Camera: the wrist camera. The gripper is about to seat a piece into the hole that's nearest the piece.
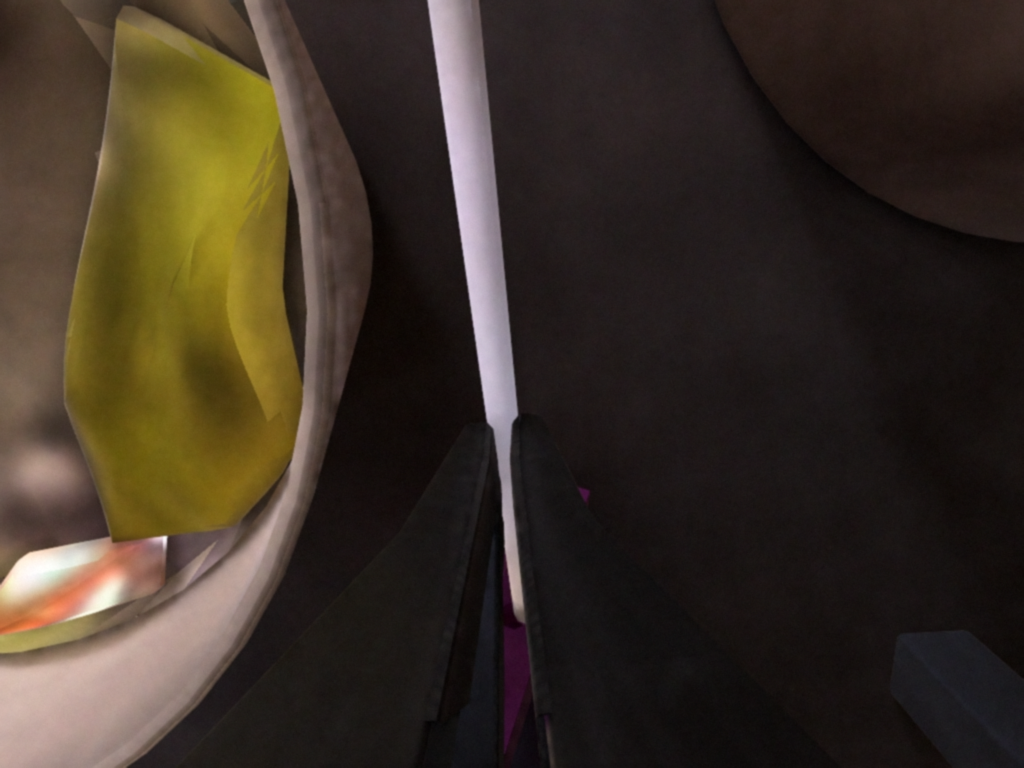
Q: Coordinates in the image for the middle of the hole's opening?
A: (513, 615)

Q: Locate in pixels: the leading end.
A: (525, 613)

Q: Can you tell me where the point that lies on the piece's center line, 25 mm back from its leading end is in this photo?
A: (520, 571)

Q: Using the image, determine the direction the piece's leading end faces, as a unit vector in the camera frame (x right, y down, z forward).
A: [0.06, 0.69, 0.72]

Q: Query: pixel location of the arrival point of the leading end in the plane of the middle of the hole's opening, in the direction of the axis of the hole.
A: (525, 619)

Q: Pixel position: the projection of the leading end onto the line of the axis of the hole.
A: (513, 609)

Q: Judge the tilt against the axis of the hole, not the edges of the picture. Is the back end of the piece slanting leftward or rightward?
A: It slants leftward.

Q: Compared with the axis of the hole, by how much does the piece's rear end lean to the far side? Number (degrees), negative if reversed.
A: +1

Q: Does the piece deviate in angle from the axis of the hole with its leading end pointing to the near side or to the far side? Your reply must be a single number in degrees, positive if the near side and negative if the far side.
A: +1

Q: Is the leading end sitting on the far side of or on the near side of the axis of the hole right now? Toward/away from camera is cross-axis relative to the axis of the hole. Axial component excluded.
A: Near side

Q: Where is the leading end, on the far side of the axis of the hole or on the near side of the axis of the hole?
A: Near side

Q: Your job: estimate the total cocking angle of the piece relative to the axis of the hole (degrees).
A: 3
